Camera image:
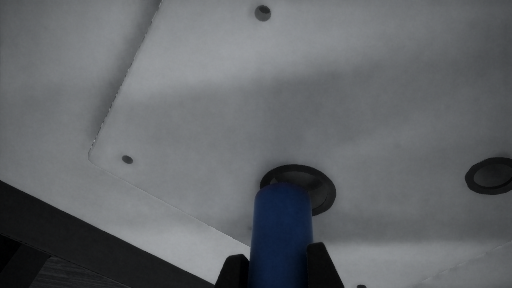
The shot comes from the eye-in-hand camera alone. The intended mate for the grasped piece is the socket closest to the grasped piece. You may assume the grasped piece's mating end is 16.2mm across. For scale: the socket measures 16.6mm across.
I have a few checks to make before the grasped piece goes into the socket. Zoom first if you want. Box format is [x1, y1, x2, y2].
[200, 128, 360, 288]
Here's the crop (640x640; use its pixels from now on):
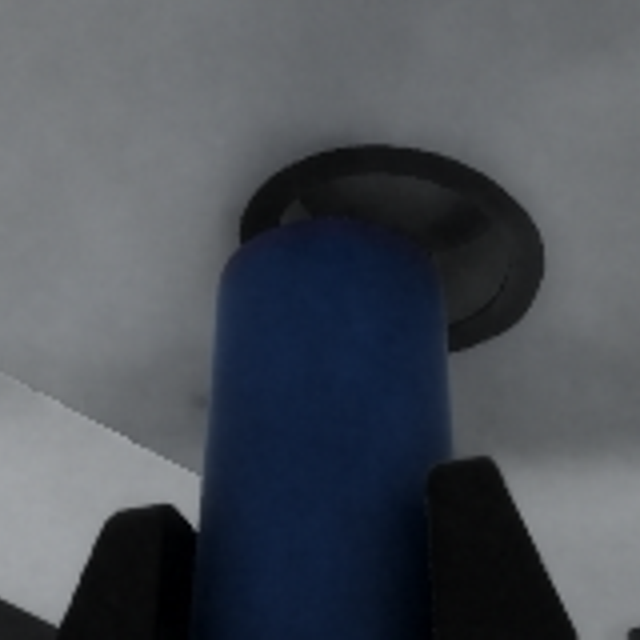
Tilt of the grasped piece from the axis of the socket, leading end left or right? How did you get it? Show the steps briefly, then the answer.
Leading end at [329, 291]
20 mm back along its center line: [332, 535]
If it were straight, that would be at [290, 534]
The difference has a component of 41.5 px right
At about 16.3 px/mm, that's 41.5 / 16.3 = 2.5 mm
Its back end leans asin(2.5 / 20) = 7° that way, so its leading end points left
Final answer: Left
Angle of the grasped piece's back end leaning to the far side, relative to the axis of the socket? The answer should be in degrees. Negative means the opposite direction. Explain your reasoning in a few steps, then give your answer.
If it were straight, the grasped piece would be seen about 49° from end-on
It's seen about 48° from end-on
Its back end leans 49 - 48 = 1° to the near side, so its leading end points to the far side
Final answer: -1
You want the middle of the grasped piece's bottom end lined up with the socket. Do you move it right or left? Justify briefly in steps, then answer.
Leading end at [329, 291], socket at [389, 258]
Gap along the axis ≈ 2.1 mm
Pushed straight in, it lands at [333, 269]
Its miss has a component of 54.2 px left
Scale that way ≈ 14.01 px/mm
Offset = 54.2 / 14.01 = 3.9 mm
Final answer: Right
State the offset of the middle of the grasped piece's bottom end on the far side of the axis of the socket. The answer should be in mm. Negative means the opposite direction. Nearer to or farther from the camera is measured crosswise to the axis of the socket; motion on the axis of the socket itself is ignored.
2.1
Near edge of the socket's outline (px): [402, 174]
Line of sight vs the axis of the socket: 48 degrees
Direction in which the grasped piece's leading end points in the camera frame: [0.04, -0.64, 0.77]
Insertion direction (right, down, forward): [0.17, -0.64, 0.75]
